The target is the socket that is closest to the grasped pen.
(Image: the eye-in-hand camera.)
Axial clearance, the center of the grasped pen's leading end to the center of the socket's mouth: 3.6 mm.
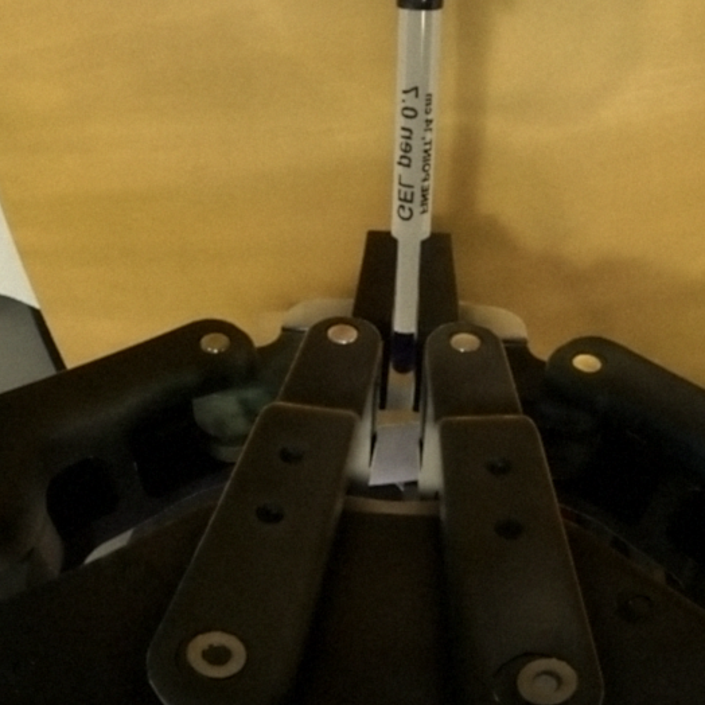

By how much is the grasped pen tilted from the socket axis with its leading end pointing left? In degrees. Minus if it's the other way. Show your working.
Leading end at [402, 370]
50 mm back along its center line: [414, 187]
If it were straight, that would be at [416, 187]
The difference has a component of 2.2 px left
At about 4.76 px/mm, that's 2.2 / 4.76 = 0.5 mm
Its rear end leans asin(0.5 / 50) = 1° that way, so its leading end points right
Answer: -1
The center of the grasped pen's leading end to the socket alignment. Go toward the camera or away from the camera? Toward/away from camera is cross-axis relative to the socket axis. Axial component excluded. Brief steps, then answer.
Leading end at [402, 370], socket at [393, 396]
Gap along the axis ≈ 3.6 mm
Pushed straight in, it lands at [401, 381]
Its miss has a component of 15.7 px away from the camera
Scale that way ≈ 2.61 px/mm
Offset = 15.7 / 2.61 = 6.0 mm
Answer: Toward
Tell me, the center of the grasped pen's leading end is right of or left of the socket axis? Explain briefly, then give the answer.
Leading end at [402, 370], socket at [393, 396]
Gap along the axis ≈ 3.6 mm
Pushed straight in, it lands at [401, 381]
Its miss has a component of 7.4 px right
Scale that way ≈ 4.12 px/mm
Offset = 7.4 / 4.12 = 1.8 mm
Answer: Right
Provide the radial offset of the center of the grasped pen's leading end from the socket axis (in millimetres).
6.3 mm
